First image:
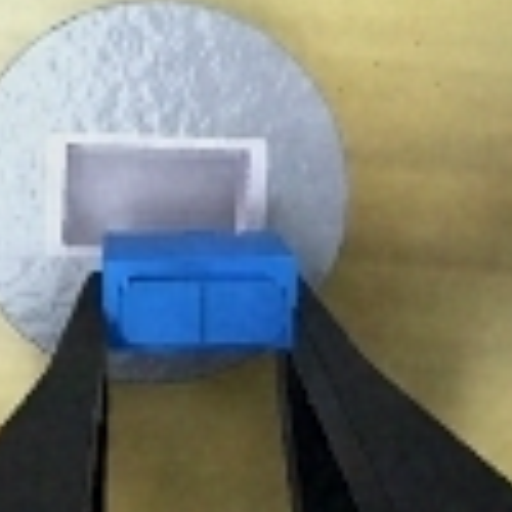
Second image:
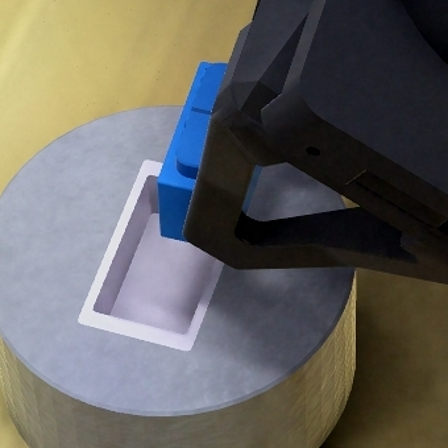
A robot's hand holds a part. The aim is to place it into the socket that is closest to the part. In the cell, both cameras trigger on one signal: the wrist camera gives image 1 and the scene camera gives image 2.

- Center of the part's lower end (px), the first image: (192, 274)
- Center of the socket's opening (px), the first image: (155, 198)
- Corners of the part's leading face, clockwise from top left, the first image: (103, 232), (279, 231), (277, 314), (104, 316)
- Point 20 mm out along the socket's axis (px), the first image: (160, 216)
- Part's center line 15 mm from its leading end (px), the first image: (198, 298)
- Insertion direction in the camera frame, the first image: [-0.12, -0.15, 0.98]
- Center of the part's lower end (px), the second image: (217, 183)
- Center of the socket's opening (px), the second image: (166, 253)
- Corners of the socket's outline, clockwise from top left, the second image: (148, 174), (240, 196), (186, 335), (91, 311)
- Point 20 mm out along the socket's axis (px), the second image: (161, 198)
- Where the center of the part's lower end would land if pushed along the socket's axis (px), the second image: (221, 242)
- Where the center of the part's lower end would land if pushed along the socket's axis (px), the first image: (183, 249)
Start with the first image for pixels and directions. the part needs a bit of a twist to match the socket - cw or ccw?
cw
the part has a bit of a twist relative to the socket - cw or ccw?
ccw
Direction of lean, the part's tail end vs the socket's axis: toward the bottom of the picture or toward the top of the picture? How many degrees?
1° down
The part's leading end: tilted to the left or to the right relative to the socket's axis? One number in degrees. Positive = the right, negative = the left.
0
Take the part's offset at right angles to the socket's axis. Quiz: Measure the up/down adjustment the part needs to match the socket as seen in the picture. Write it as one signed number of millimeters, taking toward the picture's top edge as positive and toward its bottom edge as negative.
+10.5 mm
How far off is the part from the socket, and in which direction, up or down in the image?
10.5 mm down
